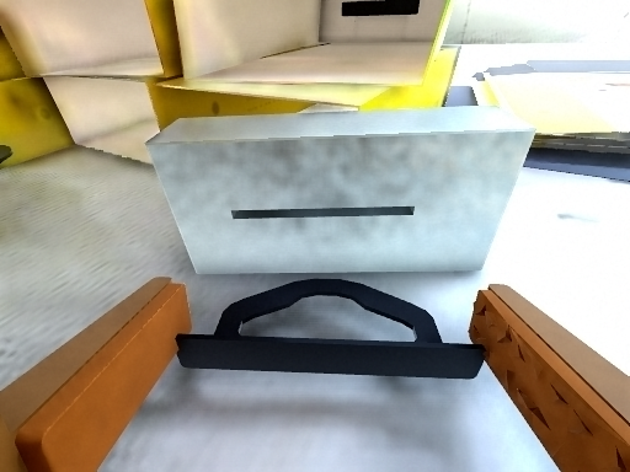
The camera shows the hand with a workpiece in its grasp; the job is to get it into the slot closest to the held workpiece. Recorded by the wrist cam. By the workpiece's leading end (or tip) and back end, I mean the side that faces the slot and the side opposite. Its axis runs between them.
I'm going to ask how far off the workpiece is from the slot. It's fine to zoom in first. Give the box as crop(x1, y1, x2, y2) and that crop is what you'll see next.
crop(150, 110, 450, 410)
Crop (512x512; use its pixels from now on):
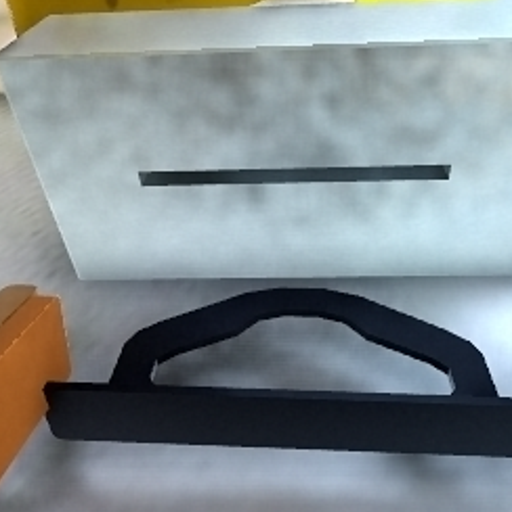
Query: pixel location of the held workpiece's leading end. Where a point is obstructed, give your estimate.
[302, 291]
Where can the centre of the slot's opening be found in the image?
[292, 175]
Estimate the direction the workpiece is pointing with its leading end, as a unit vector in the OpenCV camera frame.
[0.05, -0.53, 0.85]
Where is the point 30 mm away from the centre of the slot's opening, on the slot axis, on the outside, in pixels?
[287, 311]
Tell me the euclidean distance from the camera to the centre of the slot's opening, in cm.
8.5 cm
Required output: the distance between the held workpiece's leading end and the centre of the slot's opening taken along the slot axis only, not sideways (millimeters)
12.8 mm
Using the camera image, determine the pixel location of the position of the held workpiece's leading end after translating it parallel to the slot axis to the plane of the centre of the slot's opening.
[302, 240]
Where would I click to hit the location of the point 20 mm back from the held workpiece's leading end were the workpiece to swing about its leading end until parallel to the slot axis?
[301, 401]
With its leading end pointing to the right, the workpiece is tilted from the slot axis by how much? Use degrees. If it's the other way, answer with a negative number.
1
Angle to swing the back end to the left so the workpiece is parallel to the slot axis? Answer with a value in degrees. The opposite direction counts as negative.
-1
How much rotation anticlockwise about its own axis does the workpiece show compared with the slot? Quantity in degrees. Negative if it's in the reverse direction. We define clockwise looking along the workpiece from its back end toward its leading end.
-2
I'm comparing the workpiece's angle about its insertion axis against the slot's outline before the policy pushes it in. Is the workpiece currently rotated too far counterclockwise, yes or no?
No.
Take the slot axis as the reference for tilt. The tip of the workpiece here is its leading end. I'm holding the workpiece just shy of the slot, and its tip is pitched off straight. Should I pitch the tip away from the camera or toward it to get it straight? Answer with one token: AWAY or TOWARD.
TOWARD
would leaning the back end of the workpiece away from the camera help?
yes
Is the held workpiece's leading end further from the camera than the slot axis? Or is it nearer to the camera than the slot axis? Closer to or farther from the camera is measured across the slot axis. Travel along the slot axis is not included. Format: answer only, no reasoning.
Further
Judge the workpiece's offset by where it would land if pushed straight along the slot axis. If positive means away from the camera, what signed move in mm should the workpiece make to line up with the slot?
-14.1 mm
